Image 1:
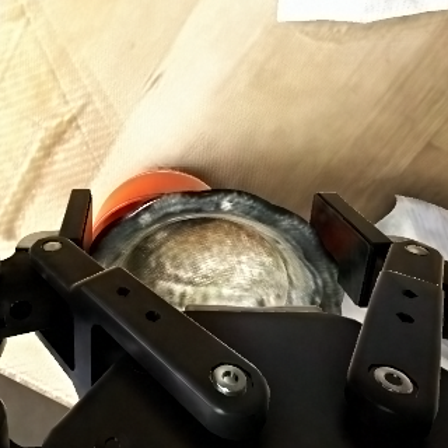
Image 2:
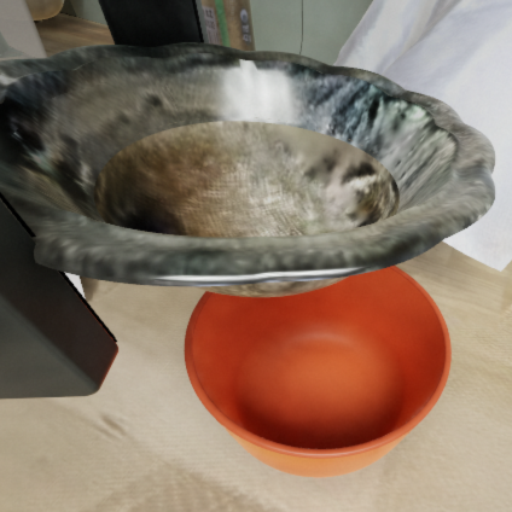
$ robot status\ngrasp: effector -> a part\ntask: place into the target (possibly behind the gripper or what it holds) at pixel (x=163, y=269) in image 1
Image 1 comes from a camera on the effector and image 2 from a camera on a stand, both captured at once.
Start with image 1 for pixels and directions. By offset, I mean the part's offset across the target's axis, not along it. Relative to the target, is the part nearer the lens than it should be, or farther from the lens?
Nearer
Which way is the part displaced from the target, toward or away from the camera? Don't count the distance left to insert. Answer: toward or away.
toward
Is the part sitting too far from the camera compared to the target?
No
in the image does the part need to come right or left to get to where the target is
left
